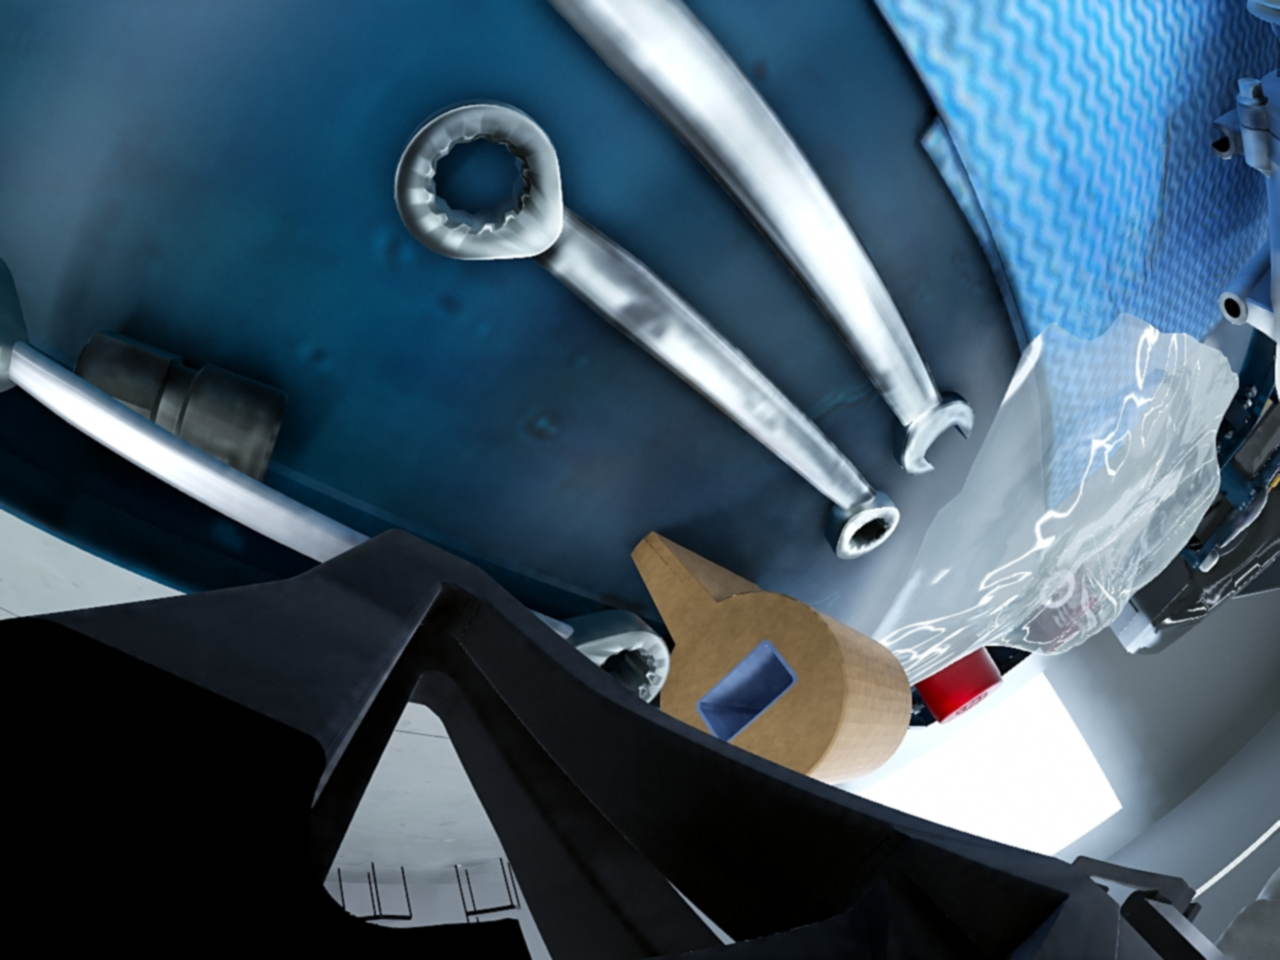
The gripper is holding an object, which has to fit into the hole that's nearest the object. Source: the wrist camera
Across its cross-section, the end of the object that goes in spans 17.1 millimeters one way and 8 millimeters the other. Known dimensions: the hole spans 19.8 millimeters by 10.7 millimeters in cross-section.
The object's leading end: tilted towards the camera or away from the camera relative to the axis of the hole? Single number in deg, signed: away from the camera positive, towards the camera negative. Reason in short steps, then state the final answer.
Leading end at x=651, y=677
50 mm back along its center line: x=367, y=571
If it were straight, that would be at x=374, y=604
The difference has a component of 21.0 px away from the camera
At about 2.96 px/mm, that's 21.0 / 2.96 = 7.1 mm
Its tail end leans asin(7.1 / 50) = 8° that way, so its leading end points towards the camera
Final answer: -8
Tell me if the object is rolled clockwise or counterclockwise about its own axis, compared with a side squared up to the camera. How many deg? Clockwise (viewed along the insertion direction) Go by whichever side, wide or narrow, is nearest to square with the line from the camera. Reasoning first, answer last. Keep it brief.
Across its leading end, its midline runs from x=636, y=699 to x=665, y=653
Square to the camera, that would run from x=642, y=703 to x=659, y=650
So it's rolled about 21° clockwise
Final answer: 21 degrees clockwise
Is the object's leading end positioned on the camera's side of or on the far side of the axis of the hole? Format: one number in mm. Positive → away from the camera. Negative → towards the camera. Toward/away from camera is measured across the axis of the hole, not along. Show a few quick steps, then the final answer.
Leading end at x=651, y=677, hole at x=744, y=693
Gap along the axis ≈ 24.1 mm
Pushed straight in, it lands at x=724, y=690
Its miss has a component of 19.5 px away from the camera
Scale that way ≈ 4.26 px/mm
Offset = 19.5 / 4.26 = 4.6 mm
Final answer: 4.6
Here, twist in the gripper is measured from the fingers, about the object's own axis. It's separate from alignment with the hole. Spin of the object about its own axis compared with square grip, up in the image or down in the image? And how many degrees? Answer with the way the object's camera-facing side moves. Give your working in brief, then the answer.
Across its leading end, its midline runs from x=636, y=699 to x=665, y=653
Square in the fingers, that would run from x=635, y=697 to x=667, y=655
So it's rolled about 7° up in the image
Final answer: 7 degrees up
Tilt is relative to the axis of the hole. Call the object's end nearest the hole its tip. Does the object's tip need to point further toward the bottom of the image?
No
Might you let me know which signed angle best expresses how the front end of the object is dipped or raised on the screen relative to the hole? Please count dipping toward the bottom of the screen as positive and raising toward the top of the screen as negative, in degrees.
+4°
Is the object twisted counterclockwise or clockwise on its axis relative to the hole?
Counterclockwise
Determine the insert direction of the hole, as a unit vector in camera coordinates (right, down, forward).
[0.63, 0.39, 0.67]
